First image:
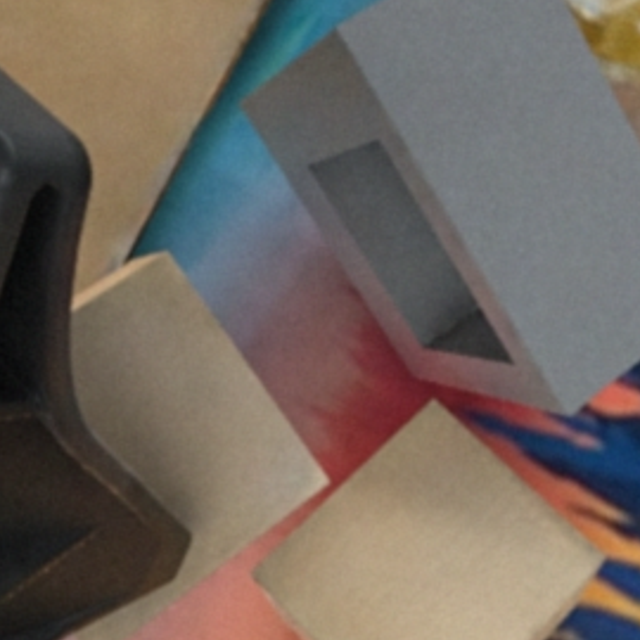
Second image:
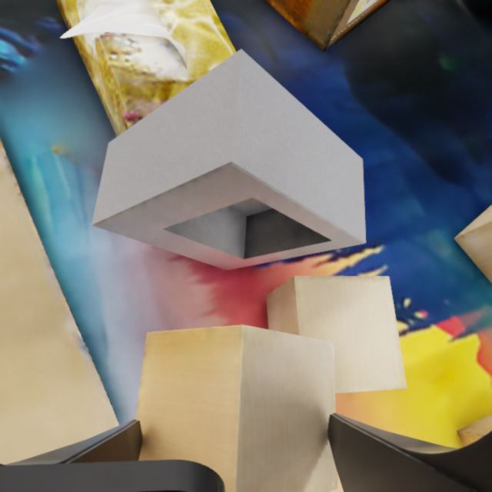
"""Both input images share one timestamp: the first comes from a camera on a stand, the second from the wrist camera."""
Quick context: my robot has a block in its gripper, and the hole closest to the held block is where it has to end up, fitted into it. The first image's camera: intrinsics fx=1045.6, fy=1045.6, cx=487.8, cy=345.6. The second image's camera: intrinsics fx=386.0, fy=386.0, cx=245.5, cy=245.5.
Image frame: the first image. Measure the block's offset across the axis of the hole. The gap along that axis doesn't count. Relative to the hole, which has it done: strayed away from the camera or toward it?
toward

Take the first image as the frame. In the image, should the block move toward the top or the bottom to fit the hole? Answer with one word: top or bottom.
bottom
